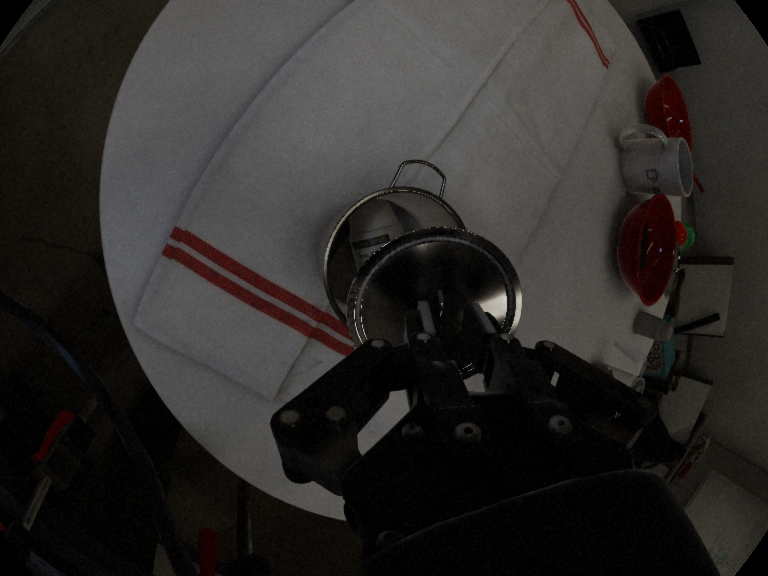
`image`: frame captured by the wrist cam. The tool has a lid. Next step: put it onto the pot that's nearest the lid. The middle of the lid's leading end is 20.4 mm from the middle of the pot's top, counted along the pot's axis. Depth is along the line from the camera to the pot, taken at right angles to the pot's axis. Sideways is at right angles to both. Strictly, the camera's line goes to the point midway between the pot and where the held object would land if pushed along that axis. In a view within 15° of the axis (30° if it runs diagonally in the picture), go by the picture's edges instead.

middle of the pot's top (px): (405, 268)
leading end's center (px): (436, 314)
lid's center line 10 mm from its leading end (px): (438, 322)
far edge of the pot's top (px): (463, 301)
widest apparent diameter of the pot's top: 161 px
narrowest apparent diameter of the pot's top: 147 px
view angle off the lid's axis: 29°
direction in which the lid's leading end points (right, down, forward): [0.02, -0.38, 0.92]
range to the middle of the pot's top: 18.4 cm
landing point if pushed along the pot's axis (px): (421, 304)
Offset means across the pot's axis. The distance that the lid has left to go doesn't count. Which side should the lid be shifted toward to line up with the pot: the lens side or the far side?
the lens side
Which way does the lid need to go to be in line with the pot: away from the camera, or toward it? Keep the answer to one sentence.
It needs to go toward the camera.
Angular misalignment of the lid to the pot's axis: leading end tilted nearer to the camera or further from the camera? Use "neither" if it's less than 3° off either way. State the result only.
further
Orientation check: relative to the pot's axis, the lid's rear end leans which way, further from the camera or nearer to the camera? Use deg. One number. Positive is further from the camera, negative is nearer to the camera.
-13
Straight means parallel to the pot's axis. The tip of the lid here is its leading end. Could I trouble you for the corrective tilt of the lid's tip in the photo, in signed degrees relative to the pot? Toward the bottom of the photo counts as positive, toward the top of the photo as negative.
+18°
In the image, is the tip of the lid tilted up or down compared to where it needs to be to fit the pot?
up
